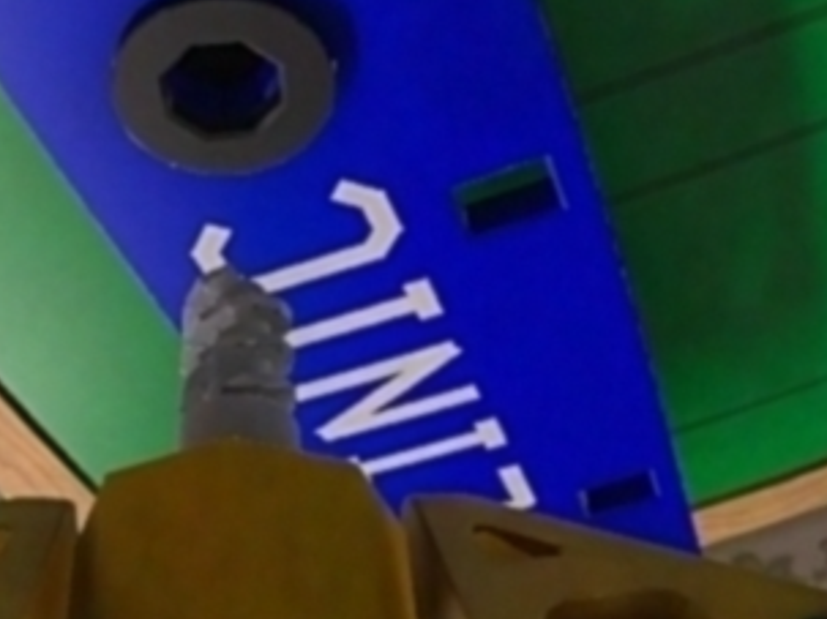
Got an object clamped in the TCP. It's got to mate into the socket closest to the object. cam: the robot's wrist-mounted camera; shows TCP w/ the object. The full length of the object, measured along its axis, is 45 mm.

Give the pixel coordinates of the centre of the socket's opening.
(223, 92)

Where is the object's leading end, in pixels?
(236, 297)

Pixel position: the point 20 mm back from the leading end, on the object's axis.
(238, 457)

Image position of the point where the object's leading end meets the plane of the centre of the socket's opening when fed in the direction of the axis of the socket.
(236, 150)

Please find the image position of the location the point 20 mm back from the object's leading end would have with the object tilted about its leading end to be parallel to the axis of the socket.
(237, 470)

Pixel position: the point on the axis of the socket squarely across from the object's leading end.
(222, 238)

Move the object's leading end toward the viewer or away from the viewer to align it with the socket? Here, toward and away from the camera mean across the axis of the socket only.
toward

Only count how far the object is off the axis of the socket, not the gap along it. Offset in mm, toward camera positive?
-8.2 mm

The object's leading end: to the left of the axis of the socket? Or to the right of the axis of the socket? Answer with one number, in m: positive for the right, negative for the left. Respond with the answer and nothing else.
0.0014

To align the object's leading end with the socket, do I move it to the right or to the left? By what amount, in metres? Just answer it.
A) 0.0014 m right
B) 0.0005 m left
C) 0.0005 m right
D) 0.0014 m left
D

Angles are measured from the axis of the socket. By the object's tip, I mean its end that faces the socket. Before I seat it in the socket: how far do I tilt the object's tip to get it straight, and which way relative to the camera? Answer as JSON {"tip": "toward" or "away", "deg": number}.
{"tip": "toward", "deg": 5}

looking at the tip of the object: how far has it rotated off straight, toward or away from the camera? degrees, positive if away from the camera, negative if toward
+5°
